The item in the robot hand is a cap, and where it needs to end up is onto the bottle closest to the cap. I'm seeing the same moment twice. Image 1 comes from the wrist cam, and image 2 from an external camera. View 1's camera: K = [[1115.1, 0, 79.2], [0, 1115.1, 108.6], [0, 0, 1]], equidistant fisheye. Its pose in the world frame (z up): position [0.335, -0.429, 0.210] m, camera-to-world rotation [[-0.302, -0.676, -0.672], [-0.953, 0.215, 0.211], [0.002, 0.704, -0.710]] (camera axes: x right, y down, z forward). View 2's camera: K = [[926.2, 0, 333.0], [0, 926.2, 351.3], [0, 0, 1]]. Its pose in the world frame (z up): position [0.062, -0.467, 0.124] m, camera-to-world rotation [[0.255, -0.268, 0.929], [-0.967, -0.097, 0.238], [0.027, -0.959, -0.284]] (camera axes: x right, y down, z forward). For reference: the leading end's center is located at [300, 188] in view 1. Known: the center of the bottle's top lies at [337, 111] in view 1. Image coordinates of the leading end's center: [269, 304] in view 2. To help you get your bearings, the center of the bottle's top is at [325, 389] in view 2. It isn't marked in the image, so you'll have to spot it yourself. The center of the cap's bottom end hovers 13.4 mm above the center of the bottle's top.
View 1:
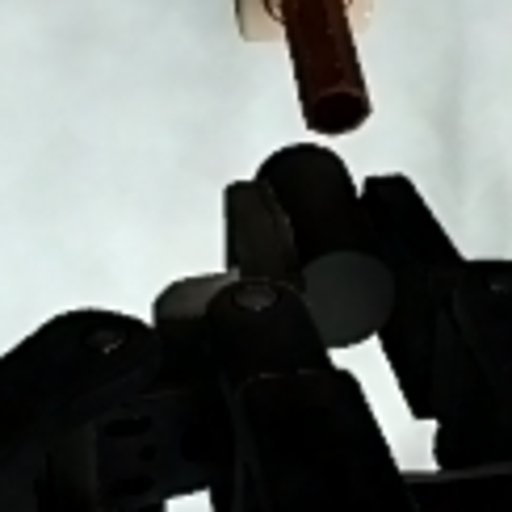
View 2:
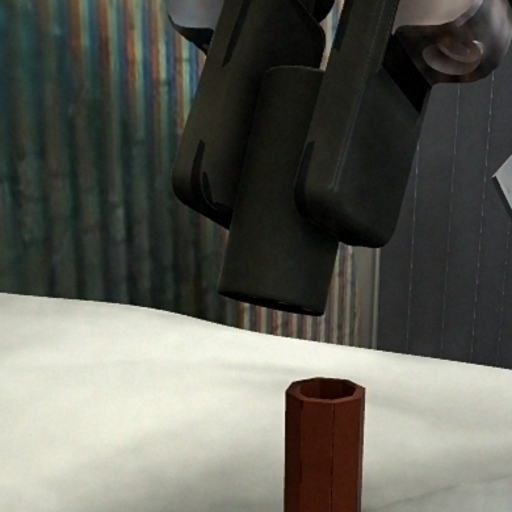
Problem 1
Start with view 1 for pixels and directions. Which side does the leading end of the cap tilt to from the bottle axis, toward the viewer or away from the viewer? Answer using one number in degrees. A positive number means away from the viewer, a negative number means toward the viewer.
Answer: 21
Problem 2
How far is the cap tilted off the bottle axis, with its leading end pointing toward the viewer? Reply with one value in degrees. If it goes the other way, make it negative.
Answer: -21
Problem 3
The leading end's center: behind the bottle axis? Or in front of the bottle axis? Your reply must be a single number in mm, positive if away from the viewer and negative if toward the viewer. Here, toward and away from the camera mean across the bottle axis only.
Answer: 2
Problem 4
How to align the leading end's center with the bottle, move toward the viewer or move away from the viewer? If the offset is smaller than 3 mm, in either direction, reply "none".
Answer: none
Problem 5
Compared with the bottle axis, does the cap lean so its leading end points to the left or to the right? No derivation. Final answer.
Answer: Left
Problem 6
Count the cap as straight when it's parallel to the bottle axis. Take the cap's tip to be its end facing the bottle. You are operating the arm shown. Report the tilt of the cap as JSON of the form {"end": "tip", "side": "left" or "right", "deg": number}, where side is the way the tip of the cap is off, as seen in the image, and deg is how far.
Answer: {"end": "tip", "side": "left", "deg": 5}
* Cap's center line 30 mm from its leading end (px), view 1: [334, 284]
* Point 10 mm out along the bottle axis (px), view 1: [347, 154]
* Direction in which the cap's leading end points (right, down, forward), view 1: [0.01, -0.39, 0.92]
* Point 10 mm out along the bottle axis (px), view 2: [327, 328]
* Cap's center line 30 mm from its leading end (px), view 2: [310, 115]
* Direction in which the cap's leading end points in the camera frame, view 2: [-0.21, 0.98, -0.04]
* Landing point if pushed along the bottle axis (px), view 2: [269, 387]
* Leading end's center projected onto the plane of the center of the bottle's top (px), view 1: [290, 129]
